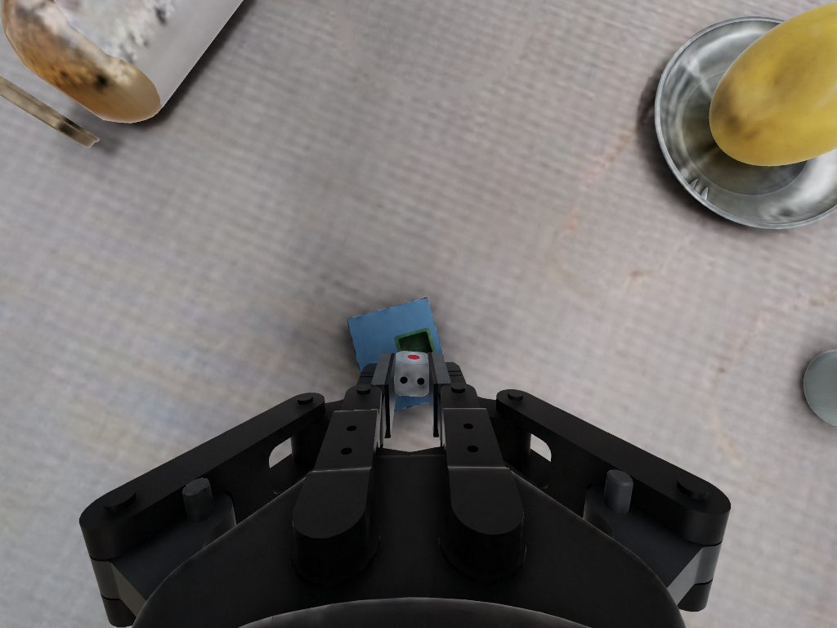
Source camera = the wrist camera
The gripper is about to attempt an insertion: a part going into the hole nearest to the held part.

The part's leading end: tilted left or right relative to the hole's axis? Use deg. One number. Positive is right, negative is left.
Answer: -1

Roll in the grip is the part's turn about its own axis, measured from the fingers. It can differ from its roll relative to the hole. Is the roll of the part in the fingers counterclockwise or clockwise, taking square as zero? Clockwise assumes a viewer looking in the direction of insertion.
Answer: Clockwise

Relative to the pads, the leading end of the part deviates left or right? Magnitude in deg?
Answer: Left, 1 degree

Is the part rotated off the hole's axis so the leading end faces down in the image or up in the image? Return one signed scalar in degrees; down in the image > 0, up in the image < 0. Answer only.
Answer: -20

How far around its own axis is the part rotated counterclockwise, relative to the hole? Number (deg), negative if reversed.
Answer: -20

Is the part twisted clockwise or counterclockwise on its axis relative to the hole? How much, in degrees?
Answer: Clockwise, 20 degrees

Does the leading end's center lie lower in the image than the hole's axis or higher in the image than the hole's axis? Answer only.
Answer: Lower

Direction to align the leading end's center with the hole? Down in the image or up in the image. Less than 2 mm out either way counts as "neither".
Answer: Up
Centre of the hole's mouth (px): (416, 349)
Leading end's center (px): (411, 366)
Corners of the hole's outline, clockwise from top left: (397, 338), (426, 330), (434, 360), (405, 368)
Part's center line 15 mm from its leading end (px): (412, 380)
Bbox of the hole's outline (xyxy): [397, 330, 434, 368]
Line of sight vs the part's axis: 24 degrees
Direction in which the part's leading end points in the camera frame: [-0.03, -0.26, 0.96]
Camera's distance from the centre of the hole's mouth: 18.4 cm

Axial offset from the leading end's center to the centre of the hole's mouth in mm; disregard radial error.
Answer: Can't tell exactly from nearly end-on: probably 15 to 35 mm. A look from the side would help.
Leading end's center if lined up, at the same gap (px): (416, 350)
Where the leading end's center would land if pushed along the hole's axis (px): (411, 363)
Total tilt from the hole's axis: 20 degrees
